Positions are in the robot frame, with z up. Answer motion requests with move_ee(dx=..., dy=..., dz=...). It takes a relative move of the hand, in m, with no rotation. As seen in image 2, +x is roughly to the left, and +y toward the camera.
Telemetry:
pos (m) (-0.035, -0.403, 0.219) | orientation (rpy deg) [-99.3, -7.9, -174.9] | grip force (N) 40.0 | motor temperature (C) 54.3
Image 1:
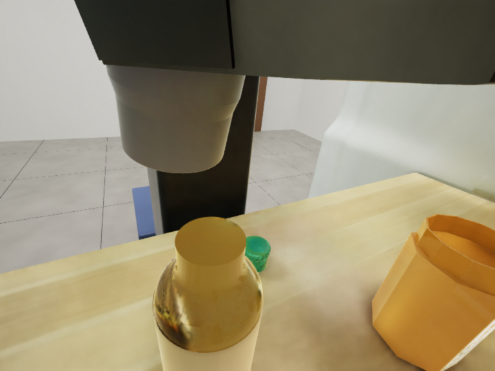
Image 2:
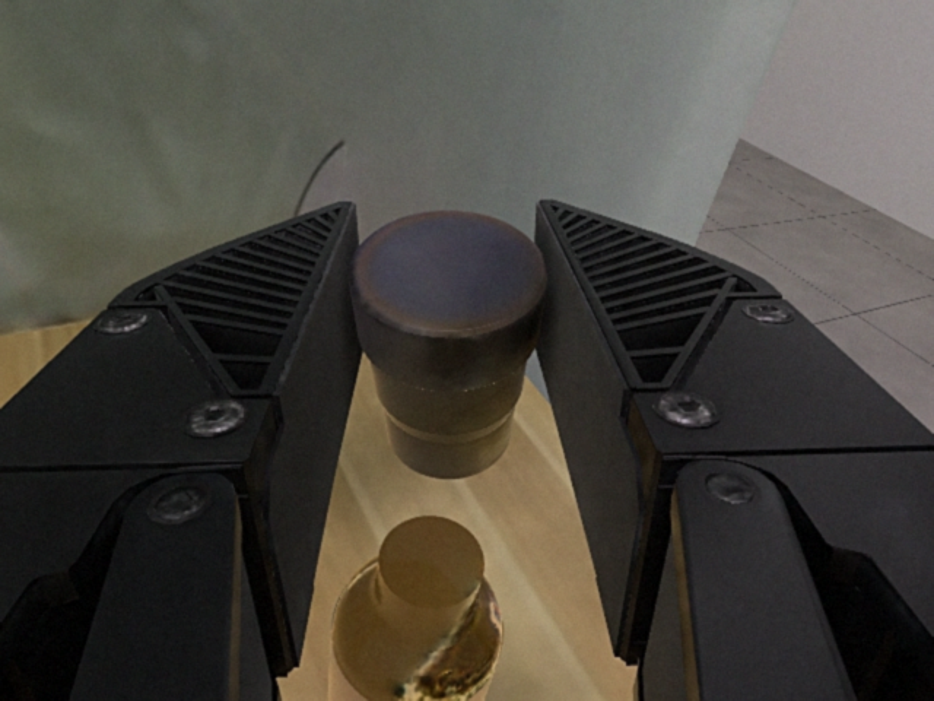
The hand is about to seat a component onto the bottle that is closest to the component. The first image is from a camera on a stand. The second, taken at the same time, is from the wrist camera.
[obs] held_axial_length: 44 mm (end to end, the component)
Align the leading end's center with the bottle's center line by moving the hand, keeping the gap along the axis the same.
move_ee(dx=-0.001, dy=0.010, dz=0.000)
